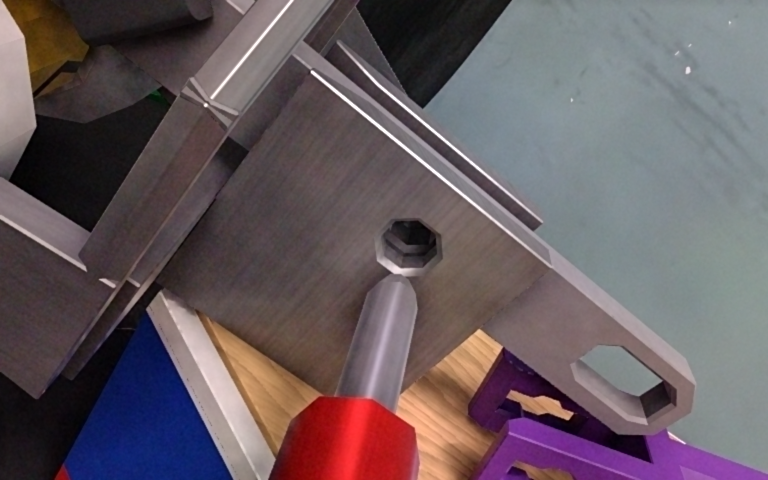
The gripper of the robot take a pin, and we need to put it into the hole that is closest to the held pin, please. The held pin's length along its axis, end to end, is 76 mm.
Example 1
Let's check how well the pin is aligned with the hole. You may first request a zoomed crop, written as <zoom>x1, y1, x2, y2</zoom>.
<zoom>280, 190, 530, 440</zoom>
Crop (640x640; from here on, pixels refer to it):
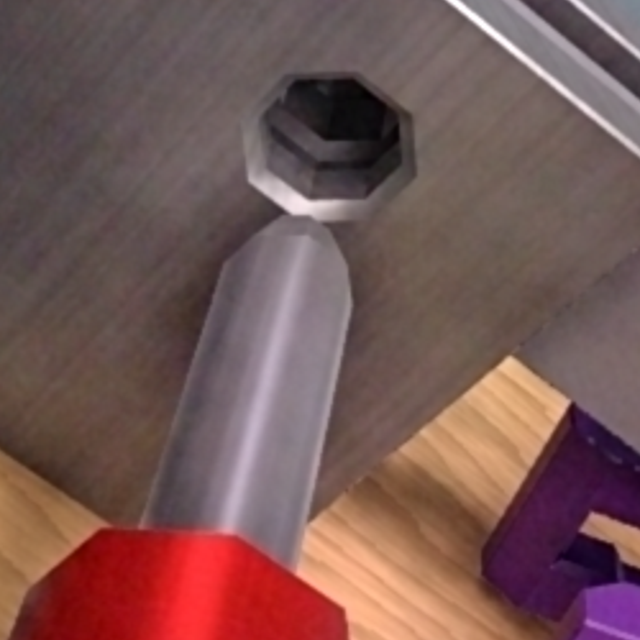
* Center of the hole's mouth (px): (330, 148)
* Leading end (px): (300, 237)
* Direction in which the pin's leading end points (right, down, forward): [0.18, -0.55, 0.82]
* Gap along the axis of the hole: 1.3 mm
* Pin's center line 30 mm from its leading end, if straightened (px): (231, 562)
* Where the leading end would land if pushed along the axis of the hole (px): (302, 227)
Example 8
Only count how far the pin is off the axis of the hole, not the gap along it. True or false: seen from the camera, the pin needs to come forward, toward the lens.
True
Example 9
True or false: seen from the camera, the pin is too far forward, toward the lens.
False
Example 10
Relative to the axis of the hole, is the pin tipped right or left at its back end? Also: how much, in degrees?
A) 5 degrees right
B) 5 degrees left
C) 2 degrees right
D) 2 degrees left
D
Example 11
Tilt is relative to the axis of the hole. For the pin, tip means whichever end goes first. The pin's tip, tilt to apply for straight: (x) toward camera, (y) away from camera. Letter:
y
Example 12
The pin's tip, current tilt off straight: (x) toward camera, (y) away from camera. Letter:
x
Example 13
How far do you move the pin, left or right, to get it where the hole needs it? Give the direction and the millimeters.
0.7 mm right
